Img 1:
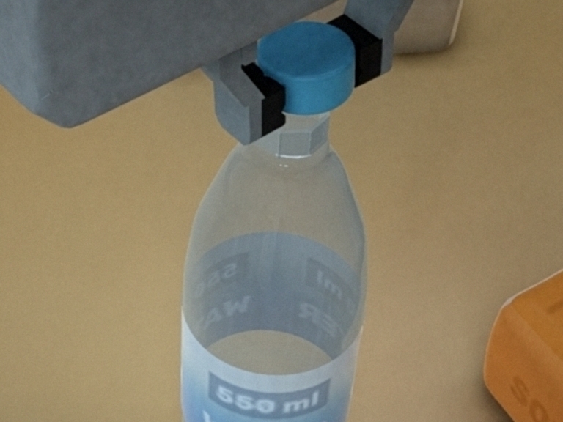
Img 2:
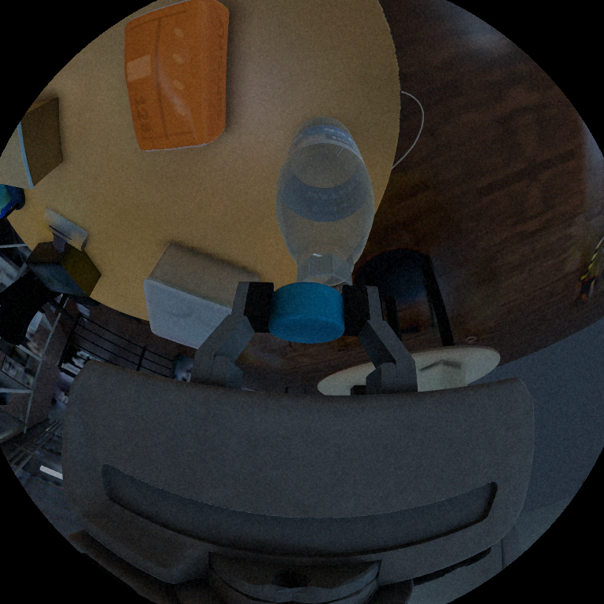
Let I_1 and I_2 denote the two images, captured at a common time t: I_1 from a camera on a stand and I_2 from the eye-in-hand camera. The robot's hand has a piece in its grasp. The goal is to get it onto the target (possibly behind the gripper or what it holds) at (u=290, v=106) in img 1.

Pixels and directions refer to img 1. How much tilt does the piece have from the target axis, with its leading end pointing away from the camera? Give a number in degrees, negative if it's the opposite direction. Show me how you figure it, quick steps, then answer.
If it were straight, the piece would be seen about 48° from end-on
It's seen about 53° from end-on
Its rear end leans 53 - 48 = 5° farther from the camera, so its leading end points closer to the camera
So: -5
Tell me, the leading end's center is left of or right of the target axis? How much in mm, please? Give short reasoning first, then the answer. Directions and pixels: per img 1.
Leading end at [305, 86], target at [290, 106]
Gap along the axis ≈ 3.2 mm
Pushed straight on, it lands at [305, 93]
Its miss has a component of 13.3 px right
Scale that way ≈ 3.14 px/mm
Offset = 13.3 / 3.14 = 4.2 mm
So: 4.2 mm right
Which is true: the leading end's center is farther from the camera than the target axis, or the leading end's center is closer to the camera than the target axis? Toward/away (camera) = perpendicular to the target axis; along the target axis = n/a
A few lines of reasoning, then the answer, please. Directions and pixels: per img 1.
Img 1: leading end at [305, 86], target at [290, 106]
Img 2: leading end at [307, 300], target at [325, 292]
Let g be the gap along the axis, d the offset away from img 1's camera, and s the offset to the right in img 1
s ≈ 4.2 mm
In img 1 it looks 6.7 mm out along the axis: 0.73 g + 0.68 d = 6.7
In img 2 it looks -7.6 mm across the axis (right is positive): -0.73 d - 0.68 s = -7.6
Solving: g = 3.1 mm, d = 6.5 mm
So: Farther
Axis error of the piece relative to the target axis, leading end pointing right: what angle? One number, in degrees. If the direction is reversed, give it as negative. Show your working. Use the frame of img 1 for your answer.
Leading end at [305, 86]
10 mm back along its center line: [305, 61]
If it were straight, that would be at [308, 62]
The difference has a component of 2.7 px left
At about 3.2 px/mm, that's 2.7 / 3.2 = 0.8 mm
Its rear end leans asin(0.8 / 10) = 5° that way, so its leading end points right
So: 5
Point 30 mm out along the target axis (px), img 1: [296, 33]
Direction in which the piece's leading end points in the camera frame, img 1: [0.02, 0.73, 0.68]
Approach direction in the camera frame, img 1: [-0.06, 0.68, 0.74]
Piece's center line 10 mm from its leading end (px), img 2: [306, 321]
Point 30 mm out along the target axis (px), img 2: [324, 358]
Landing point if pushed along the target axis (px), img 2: [307, 294]
